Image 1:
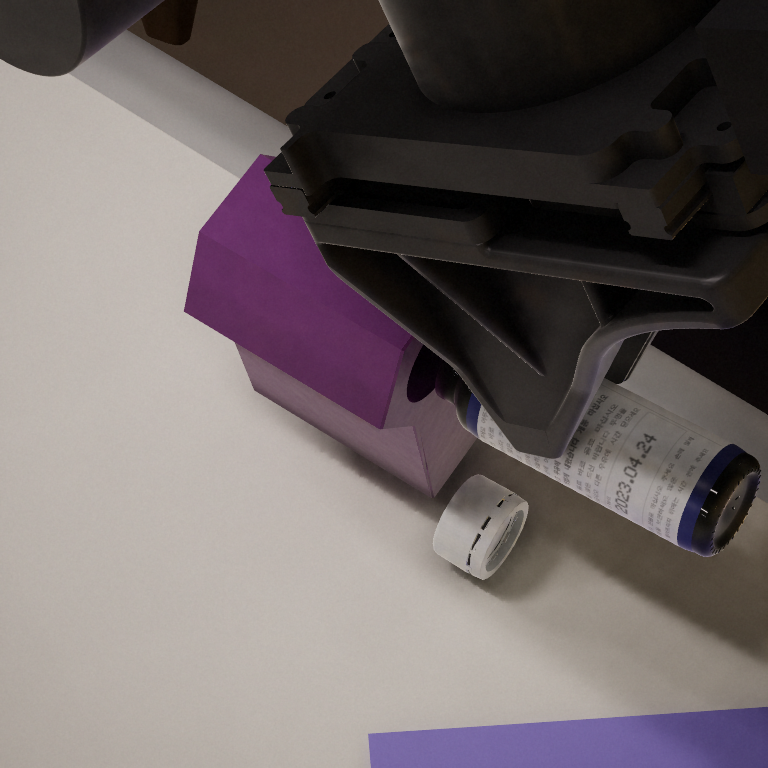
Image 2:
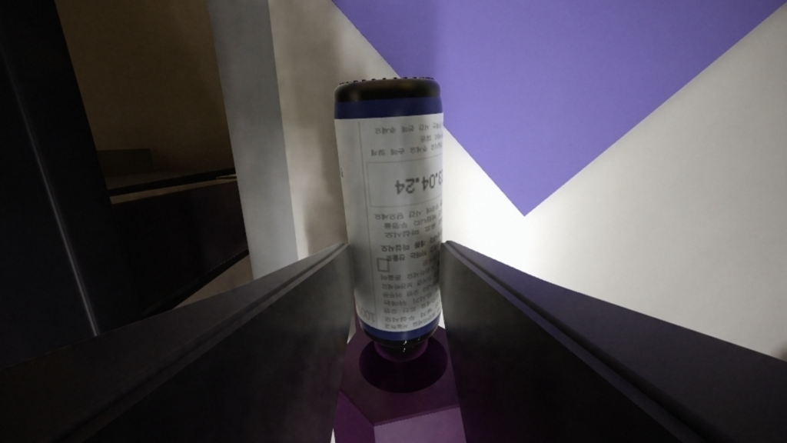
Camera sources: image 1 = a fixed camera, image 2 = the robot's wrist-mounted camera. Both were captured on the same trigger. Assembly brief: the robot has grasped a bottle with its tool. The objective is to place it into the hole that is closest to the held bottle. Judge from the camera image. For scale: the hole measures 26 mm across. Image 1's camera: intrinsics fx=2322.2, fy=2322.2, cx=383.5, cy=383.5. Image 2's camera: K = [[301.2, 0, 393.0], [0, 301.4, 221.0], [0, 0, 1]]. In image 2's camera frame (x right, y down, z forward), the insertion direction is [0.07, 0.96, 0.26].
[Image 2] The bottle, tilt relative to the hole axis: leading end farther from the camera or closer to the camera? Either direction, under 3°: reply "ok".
farther

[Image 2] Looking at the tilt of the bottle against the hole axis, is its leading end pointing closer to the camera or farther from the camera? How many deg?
6.1° farther

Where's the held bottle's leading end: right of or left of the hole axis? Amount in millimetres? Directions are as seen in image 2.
0 mm

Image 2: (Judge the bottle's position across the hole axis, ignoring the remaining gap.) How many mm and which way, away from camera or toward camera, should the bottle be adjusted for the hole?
2 mm toward the camera.

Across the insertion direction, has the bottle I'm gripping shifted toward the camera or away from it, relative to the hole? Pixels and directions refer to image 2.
It has shifted away from the camera.

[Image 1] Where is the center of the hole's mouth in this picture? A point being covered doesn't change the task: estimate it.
(440, 350)

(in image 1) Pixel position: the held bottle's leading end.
(456, 364)

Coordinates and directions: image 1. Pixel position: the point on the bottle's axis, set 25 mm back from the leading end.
(552, 414)

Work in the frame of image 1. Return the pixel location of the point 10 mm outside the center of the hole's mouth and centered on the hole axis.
(478, 372)

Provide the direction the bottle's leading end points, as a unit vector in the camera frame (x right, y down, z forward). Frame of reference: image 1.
[-0.81, -0.43, 0.40]

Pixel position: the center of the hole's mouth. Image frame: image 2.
(403, 357)

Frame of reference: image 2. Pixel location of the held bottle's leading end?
(400, 340)

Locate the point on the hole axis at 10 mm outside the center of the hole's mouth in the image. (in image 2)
(401, 327)

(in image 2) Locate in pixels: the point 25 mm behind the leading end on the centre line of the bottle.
(396, 267)

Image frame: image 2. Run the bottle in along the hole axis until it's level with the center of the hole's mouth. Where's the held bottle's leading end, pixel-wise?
(401, 352)

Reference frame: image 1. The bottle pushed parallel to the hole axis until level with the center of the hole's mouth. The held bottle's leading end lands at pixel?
(441, 355)

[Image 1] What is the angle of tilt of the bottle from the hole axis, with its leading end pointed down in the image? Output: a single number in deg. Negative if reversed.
2.5

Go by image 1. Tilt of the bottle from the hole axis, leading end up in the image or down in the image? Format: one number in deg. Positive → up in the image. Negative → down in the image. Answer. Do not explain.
-2.5

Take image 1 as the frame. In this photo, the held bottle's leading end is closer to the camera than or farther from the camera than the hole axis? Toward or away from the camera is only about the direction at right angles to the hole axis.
farther

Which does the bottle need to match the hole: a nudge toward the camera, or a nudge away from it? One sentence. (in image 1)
It needs a nudge toward the camera.

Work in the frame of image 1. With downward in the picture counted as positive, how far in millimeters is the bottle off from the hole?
+1 mm
